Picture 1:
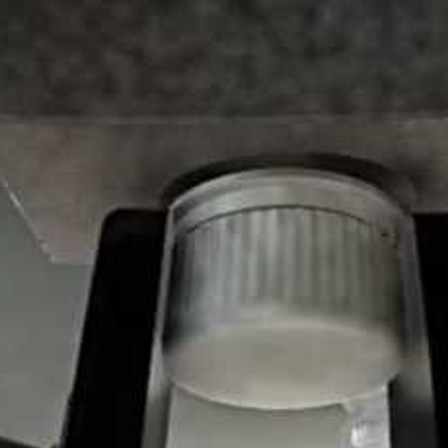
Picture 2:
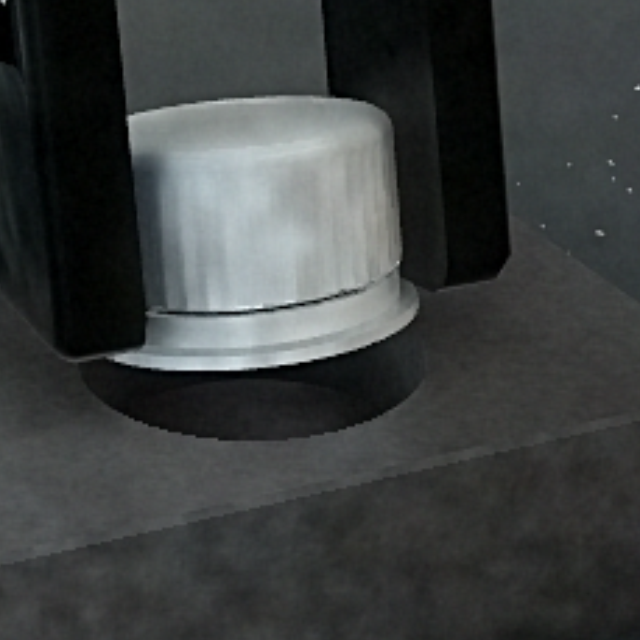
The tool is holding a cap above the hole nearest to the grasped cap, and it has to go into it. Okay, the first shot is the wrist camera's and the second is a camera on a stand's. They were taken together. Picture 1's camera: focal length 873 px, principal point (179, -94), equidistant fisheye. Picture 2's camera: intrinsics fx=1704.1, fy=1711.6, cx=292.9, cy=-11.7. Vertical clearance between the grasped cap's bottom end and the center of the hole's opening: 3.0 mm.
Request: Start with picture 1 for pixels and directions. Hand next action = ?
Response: Tilt the cap's rear end 11° away from the viewer, pivoting on its leading end. Move the cap 1 mm to the right and 1 mm toward the viewer. Then push it straight in.
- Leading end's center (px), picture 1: (283, 235)
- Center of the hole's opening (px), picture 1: (287, 208)
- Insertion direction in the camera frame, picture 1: [0.04, -0.74, 0.67]
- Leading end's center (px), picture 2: (250, 322)
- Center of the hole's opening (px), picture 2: (253, 351)
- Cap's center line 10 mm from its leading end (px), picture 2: (240, 200)
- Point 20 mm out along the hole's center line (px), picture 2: (254, 119)
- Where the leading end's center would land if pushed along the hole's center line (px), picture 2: (250, 356)
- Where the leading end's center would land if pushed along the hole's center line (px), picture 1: (282, 210)
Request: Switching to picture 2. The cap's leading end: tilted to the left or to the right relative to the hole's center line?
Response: Right
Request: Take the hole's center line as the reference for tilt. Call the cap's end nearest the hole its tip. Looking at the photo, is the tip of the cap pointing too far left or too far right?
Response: It's pointing too far right.
